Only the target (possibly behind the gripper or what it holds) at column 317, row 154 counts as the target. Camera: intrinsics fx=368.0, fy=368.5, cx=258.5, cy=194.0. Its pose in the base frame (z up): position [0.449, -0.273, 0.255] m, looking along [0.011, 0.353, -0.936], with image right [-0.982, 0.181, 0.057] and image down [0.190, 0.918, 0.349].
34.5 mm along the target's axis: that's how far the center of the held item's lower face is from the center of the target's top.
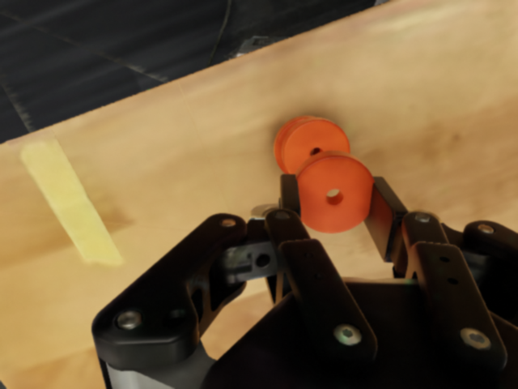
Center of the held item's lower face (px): [330, 188]
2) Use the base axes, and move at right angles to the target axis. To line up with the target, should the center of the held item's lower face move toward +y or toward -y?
-y
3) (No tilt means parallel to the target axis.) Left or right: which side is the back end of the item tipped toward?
Left
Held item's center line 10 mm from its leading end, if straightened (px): [335, 196]
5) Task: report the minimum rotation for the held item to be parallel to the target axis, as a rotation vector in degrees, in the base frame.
[0, -5, 0]
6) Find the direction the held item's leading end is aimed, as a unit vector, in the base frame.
[-0.09, -0.01, -1.00]
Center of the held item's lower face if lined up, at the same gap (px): [332, 172]
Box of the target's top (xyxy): [283, 119, 350, 186]
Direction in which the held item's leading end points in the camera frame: [0.03, -0.37, 0.93]
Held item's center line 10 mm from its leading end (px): [333, 196]
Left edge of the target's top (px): [283, 154]
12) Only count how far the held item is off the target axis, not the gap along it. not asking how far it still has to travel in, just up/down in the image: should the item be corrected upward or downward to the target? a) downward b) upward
b
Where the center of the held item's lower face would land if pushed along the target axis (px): [315, 167]
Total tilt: 5°
